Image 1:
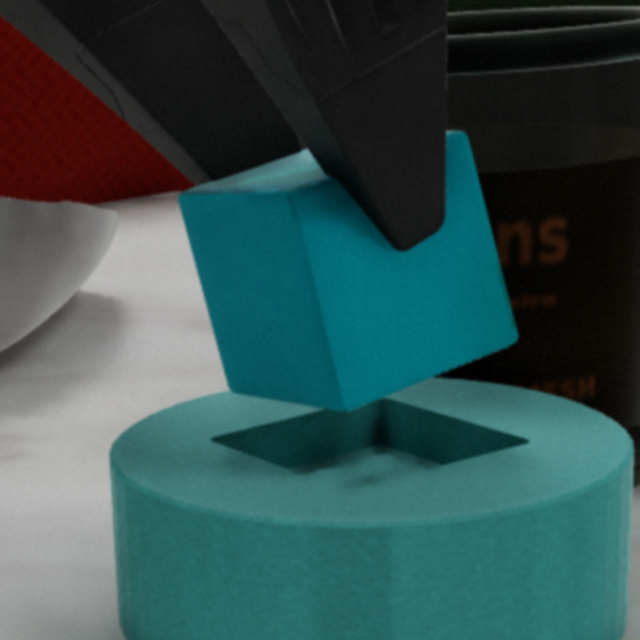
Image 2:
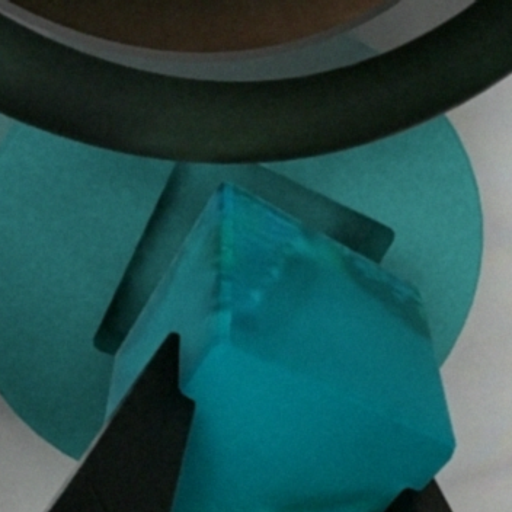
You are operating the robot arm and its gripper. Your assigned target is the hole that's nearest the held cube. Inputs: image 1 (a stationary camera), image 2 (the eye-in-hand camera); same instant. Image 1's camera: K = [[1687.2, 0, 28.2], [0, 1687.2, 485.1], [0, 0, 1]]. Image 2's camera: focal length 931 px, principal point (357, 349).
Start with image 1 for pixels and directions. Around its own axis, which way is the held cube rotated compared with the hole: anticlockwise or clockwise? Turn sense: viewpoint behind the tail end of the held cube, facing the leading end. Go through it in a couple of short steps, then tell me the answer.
Across its leading end, its midline runs from (280, 405) to (452, 335)
Matched to the hole, that would run from (282, 405) to (449, 335)
So it's rolled about 3° clockwise
So: Clockwise
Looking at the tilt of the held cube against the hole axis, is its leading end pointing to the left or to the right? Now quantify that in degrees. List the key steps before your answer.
Leading end at (368, 369)
30 mm back along its center line: (333, 209)
If it were straight, that would be at (366, 204)
The difference has a component of 33.0 px to the left
At about 5.75 px/mm, that's 33.0 / 5.75 = 5.7 mm
Its tail end leans asin(5.7 / 30) = 11° that way, so its leading end points to the right
So: 11° right
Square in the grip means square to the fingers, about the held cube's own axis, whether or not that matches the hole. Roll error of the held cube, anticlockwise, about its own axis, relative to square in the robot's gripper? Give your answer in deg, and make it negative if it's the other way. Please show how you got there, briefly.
Across its leading end, its midline runs from (280, 405) to (452, 335)
Square in the fingers, that would run from (282, 405) to (450, 335)
So it's rolled about 2° clockwise
So: -2
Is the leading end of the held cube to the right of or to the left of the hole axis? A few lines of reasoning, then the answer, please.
Leading end at (368, 369), hole at (363, 439)
Gap along the axis ≈ 13.3 mm
Pushed straight in, it lands at (368, 439)
Its miss has a component of 5.3 px to the right
Scale that way ≈ 5.52 px/mm
Offset = 5.3 / 5.52 = 1.0 mm
So: Right
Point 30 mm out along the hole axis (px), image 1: (361, 279)
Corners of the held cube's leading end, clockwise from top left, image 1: (223, 394), (388, 329), (523, 342), (344, 416)
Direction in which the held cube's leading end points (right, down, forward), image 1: [0.26, 0.93, 0.27]
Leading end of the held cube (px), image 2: (264, 320)
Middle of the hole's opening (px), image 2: (243, 287)
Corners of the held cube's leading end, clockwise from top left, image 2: (223, 173), (424, 287), (297, 439), (104, 354)
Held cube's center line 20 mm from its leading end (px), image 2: (269, 394)
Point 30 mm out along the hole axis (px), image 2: (281, 374)
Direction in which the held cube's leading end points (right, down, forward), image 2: [-0.12, -0.59, 0.80]
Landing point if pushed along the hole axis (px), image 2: (248, 285)
